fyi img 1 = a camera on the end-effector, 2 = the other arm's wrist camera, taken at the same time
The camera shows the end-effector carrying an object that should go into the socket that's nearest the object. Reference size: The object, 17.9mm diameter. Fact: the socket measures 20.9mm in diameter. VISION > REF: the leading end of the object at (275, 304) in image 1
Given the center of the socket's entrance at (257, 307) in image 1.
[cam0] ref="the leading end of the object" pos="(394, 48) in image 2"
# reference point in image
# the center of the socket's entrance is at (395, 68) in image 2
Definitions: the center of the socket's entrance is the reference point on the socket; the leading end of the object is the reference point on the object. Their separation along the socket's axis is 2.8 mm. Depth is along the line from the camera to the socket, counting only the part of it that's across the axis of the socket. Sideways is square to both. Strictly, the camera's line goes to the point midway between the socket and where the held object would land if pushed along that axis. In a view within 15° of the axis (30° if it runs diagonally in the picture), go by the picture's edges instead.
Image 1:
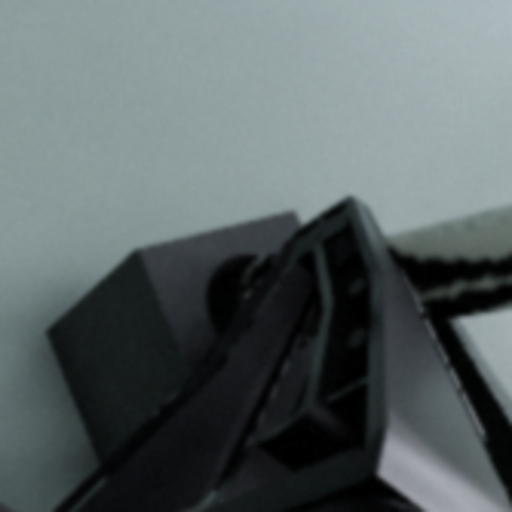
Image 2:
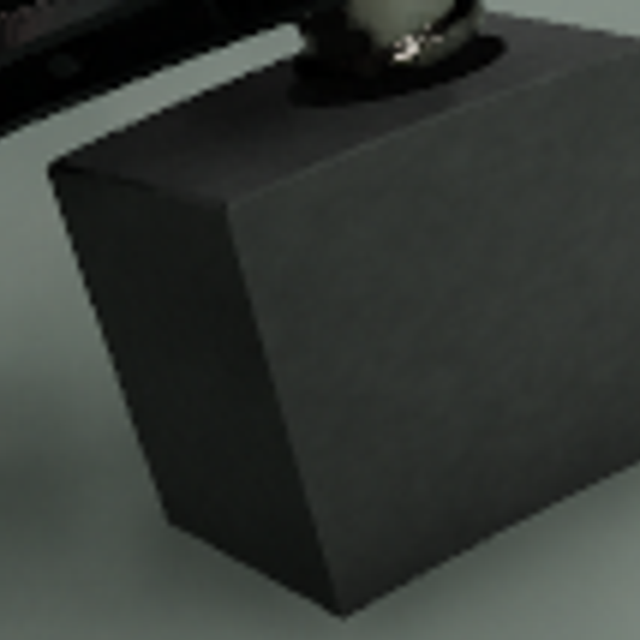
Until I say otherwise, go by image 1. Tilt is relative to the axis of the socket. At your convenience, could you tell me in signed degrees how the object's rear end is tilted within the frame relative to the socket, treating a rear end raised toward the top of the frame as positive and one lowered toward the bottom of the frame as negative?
-12.3°
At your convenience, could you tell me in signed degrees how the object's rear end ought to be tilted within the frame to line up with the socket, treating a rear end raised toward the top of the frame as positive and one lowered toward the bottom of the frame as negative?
+12.3°
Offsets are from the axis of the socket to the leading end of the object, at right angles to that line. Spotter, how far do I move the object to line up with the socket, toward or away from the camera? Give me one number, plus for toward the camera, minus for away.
+2 mm
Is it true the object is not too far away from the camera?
No
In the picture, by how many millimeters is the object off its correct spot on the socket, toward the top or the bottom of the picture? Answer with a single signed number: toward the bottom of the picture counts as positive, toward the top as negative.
+1 mm
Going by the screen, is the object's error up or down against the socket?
The error is down on the screen.
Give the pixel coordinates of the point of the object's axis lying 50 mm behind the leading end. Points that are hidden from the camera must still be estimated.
(503, 258)
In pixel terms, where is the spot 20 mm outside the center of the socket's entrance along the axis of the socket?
(320, 268)
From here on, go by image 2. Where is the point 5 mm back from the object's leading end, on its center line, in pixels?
(375, 9)
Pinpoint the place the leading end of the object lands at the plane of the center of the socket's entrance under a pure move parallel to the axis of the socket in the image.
(398, 73)
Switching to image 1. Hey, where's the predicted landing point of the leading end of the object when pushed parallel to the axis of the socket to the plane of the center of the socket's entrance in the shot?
(267, 309)
